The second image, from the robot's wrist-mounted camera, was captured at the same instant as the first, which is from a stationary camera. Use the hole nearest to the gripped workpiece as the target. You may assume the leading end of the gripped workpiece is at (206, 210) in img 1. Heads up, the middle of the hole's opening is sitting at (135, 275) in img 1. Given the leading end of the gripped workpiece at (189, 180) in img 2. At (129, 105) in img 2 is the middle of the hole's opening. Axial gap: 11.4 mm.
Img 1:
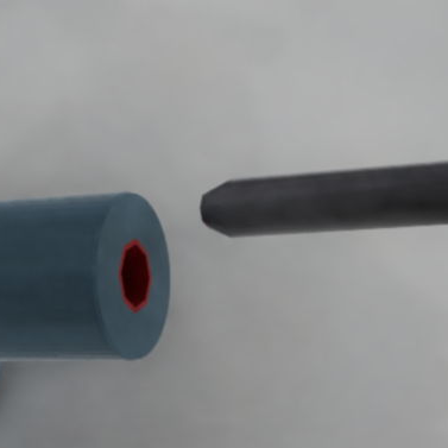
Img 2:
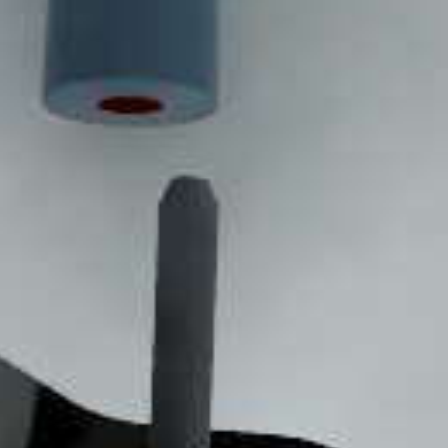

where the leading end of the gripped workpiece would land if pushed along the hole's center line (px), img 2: (191, 99)
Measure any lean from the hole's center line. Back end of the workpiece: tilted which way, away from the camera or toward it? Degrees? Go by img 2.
Toward the camera, 3°
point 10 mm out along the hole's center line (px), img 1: (197, 273)
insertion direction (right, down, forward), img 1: [-0.90, 0.05, 0.42]
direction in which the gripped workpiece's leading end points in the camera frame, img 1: [-0.88, 0.07, 0.46]
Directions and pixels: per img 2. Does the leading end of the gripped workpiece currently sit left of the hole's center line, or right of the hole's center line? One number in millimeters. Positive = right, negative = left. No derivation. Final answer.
+9
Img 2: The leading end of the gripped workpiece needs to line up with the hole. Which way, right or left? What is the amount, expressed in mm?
left, 9 mm
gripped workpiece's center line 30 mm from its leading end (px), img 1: (406, 195)
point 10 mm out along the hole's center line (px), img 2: (127, 173)
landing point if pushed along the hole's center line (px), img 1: (136, 214)
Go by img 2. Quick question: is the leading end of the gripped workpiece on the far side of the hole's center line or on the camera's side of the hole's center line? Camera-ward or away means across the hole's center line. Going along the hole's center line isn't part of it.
camera's side
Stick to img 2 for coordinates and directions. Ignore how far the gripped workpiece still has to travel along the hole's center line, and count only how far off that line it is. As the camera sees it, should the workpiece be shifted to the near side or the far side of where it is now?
the far side
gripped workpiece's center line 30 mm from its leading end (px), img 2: (181, 401)
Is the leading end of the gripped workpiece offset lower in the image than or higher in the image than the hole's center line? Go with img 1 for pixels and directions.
higher
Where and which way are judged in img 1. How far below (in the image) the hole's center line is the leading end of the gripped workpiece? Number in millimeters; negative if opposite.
-9
